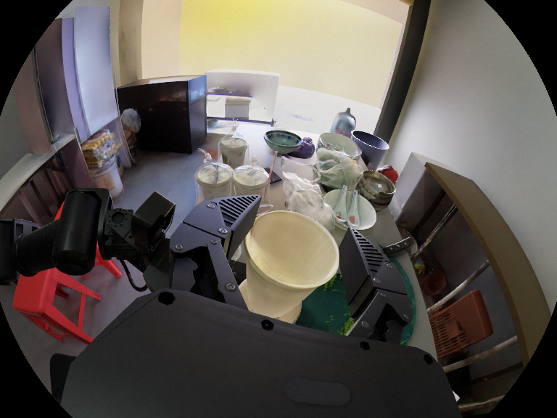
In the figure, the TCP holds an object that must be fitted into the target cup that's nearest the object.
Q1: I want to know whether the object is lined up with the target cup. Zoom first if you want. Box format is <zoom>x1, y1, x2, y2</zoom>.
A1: <zoom>200, 220, 370, 390</zoom>
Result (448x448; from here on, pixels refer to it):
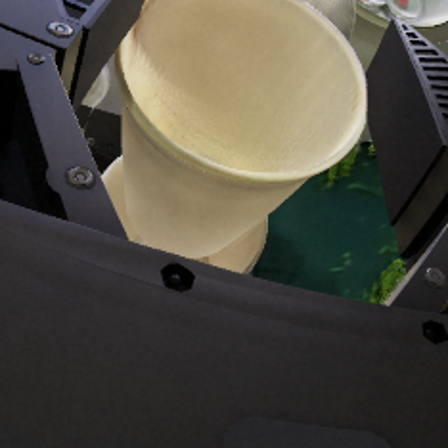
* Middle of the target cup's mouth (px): [179, 215]
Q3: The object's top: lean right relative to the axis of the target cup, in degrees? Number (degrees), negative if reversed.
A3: 4.1
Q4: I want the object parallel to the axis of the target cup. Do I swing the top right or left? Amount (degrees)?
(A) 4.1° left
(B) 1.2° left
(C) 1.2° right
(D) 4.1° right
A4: A
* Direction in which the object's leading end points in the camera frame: [-0.22, 0.76, 0.62]
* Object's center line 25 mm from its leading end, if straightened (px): [191, 182]
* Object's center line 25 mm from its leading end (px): [196, 179]
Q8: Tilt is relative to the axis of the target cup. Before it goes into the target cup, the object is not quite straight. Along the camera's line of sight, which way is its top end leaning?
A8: Away from the camera
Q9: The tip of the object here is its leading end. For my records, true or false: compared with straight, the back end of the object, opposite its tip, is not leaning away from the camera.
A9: False
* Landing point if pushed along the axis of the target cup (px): [184, 207]
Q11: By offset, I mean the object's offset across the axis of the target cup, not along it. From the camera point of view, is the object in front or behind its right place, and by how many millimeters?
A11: Behind, 4.0 mm
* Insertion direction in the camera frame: [-0.13, 0.72, 0.68]
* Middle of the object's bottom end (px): [184, 204]
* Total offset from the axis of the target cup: 4.1 mm
